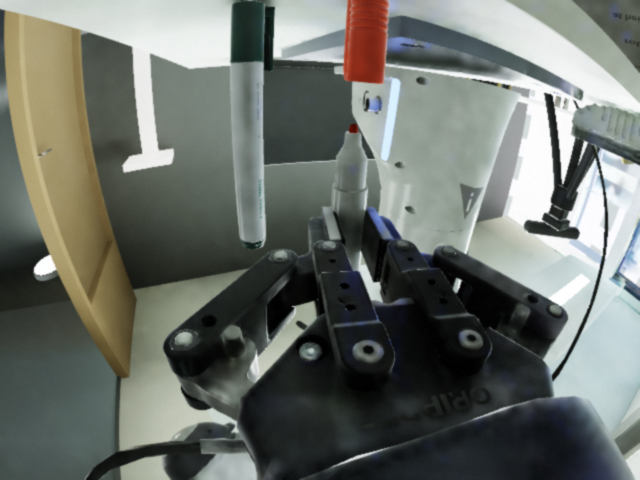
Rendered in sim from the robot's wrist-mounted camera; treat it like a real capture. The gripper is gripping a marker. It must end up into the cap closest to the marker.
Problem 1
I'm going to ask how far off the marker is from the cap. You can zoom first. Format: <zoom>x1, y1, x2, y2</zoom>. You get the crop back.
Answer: <zoom>290, 30, 440, 180</zoom>
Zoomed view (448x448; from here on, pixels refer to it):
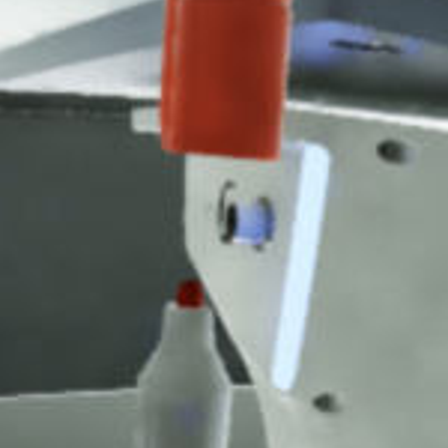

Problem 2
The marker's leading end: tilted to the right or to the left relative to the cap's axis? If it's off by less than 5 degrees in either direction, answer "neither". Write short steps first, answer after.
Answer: Leading end at x=190, y=280
20 mm back along its center line: x=183, y=405
If it were straight, that would be at x=182, y=406
The difference has a component of 0.8 px to the right
At about 6.43 px/mm, that's 0.8 / 6.43 = 0.1 mm
Its back end leans asin(0.1 / 20) = 0° that way
Final answer: neither

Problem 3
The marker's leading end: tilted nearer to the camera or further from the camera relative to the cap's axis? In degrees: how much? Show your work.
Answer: Leading end at x=190, y=280
20 mm back along its center line: x=183, y=405
If it were straight, that would be at x=182, y=406
The difference has a component of 1.0 px further from the camera
At about 1.8 px/mm, that's 1.0 / 1.8 = 0.6 mm
Its back end leans asin(0.6 / 20) = 2° that way, so its leading end points nearer to the camera
Final answer: nearer, 2 degrees
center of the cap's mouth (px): x=222, y=155
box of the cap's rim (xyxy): [173, 152, 272, 159]
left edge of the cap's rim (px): x=172, y=152
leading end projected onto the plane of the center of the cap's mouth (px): x=198, y=154
